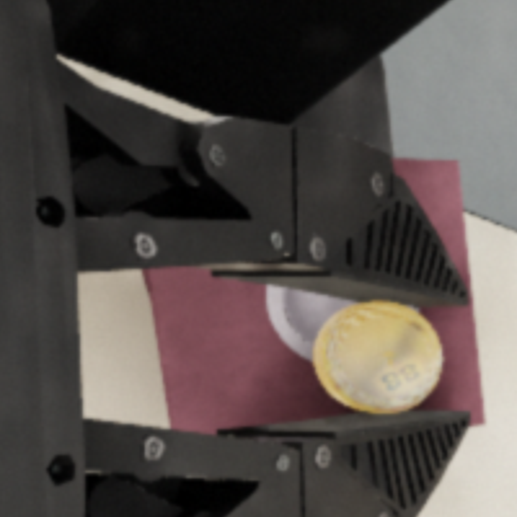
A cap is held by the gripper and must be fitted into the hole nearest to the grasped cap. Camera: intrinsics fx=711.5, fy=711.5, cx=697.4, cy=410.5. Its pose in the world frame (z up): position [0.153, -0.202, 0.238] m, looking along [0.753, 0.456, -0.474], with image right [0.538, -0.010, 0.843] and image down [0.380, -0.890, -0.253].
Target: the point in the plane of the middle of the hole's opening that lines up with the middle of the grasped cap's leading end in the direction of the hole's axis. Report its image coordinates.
(372, 357)
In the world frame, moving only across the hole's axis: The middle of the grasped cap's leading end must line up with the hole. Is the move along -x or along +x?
-x
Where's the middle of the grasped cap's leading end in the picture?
(373, 357)
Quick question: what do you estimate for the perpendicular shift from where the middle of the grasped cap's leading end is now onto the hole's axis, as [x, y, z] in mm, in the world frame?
[-12.6, 12.7, 1.1]
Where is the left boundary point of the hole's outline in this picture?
(281, 298)
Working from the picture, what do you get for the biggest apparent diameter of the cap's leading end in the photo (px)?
117 px
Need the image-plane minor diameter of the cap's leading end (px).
107 px
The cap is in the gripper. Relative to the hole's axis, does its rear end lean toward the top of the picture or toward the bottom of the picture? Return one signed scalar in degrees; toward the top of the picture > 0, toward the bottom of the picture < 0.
0
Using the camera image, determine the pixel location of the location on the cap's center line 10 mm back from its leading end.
(381, 357)
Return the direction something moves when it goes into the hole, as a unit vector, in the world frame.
[0.42, 0.48, -0.77]
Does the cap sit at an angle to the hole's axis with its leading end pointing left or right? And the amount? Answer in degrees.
Left, 9°
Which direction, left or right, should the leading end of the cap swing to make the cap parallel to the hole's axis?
Right
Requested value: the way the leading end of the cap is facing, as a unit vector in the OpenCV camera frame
[-0.57, -0.07, 0.82]
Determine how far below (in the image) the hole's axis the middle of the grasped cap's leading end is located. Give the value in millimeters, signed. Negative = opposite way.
16.7
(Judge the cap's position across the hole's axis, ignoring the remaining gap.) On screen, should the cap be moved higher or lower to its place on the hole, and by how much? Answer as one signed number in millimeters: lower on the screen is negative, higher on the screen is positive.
+16.7 mm
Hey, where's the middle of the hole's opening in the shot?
(346, 300)
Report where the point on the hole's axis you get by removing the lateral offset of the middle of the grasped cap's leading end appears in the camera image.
(345, 297)
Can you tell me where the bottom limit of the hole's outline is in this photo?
(348, 356)
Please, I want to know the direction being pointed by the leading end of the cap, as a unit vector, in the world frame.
[0.28, 0.44, -0.85]
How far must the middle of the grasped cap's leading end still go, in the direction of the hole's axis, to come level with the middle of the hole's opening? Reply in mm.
Can't tell exactly from nearly end-on: probably 0 to 19 mm. A side view would help.
